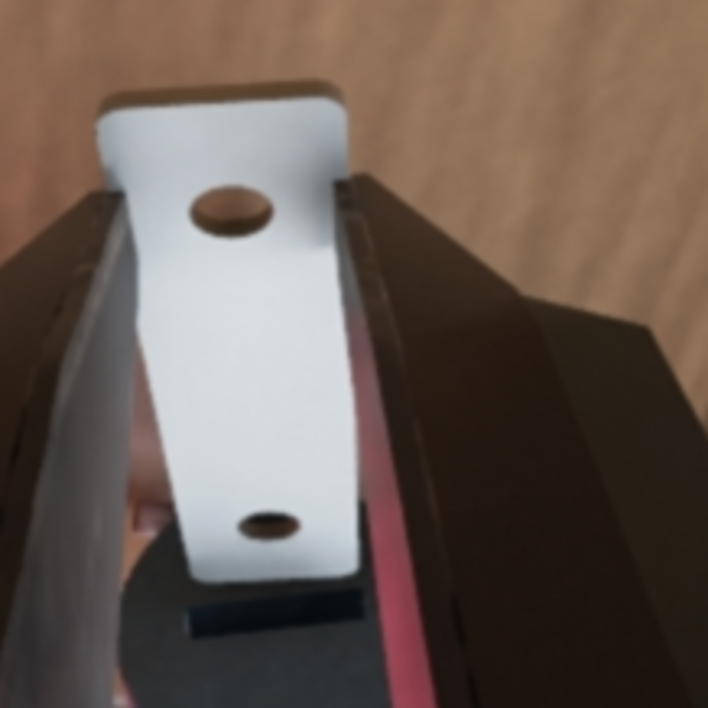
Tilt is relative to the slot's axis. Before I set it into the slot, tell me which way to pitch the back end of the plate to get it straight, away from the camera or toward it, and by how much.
Away from the camera by 11°
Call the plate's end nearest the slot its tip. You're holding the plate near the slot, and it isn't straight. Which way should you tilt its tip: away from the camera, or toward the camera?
toward
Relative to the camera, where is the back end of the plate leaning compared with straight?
Toward the camera
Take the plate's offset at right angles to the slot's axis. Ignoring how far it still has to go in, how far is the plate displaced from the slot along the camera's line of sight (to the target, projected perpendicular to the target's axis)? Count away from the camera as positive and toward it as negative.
-0.7 mm
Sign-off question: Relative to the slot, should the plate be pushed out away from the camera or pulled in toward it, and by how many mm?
Out away from the camera, 0.7 mm
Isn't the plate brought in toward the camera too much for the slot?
Yes
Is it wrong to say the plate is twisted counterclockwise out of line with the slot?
Yes
